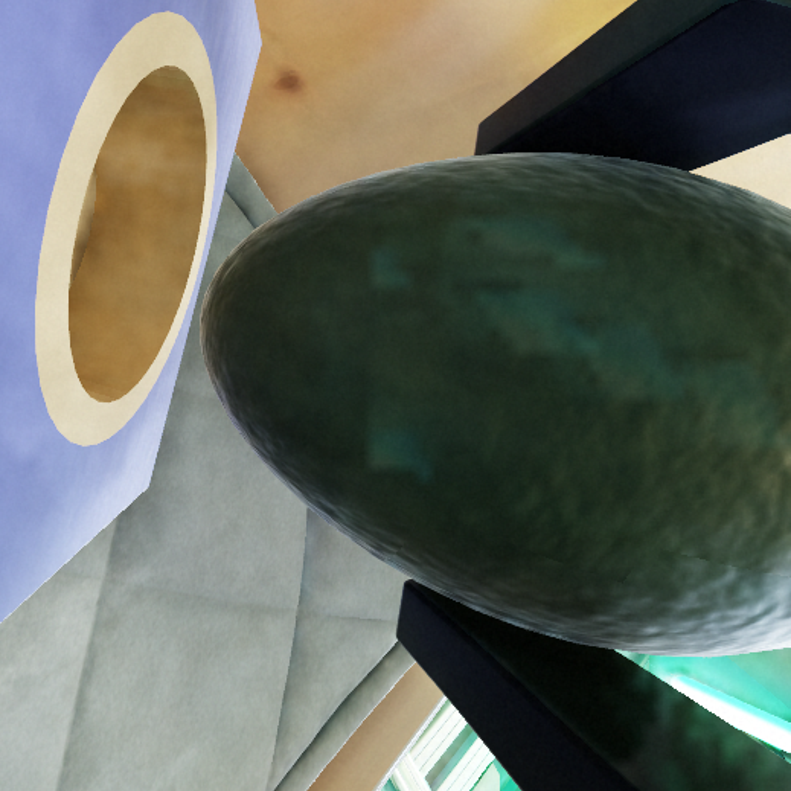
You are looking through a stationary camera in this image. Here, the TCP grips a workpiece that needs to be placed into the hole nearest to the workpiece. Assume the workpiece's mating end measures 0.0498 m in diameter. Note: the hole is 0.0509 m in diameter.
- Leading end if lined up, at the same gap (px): [214, 256]
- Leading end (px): [204, 304]
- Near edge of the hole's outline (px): [80, 213]
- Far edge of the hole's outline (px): [193, 258]

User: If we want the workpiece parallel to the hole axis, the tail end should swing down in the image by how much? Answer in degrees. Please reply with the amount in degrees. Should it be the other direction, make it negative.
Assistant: 1
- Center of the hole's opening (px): [154, 242]
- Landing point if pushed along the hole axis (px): [145, 290]
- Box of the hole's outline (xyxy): [68, 65, 206, 402]
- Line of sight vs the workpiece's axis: 78 deg
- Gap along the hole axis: 9.8 mm
